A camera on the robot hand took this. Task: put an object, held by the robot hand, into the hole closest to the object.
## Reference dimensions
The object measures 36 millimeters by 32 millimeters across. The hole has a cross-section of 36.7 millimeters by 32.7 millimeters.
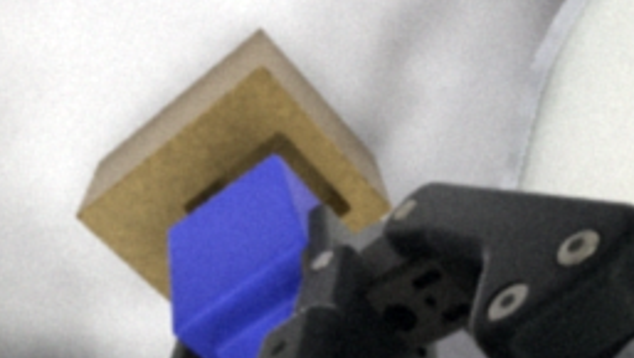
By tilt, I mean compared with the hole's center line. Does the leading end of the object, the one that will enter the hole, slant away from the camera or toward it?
toward
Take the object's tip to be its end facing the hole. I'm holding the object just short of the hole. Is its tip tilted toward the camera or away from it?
Toward the camera.
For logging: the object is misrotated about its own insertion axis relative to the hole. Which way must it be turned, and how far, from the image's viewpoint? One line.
counterclockwise 4 degrees
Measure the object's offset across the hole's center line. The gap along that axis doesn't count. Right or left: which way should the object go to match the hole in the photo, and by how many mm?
Right, 3.3 mm
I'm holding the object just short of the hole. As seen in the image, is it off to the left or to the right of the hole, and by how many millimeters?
To the left, 3.3 mm
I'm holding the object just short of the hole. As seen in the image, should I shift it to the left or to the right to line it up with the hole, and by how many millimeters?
To the right, 3.3 mm
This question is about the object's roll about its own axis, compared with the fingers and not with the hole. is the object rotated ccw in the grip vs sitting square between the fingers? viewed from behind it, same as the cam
no
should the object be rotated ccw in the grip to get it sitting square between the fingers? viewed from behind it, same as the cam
yes
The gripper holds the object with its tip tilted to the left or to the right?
The tip is tilted to the left.
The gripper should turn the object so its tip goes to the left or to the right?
So the tip goes to the right.
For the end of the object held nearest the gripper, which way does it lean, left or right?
right
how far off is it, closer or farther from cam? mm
closer, 2.5 mm
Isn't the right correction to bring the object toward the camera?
No
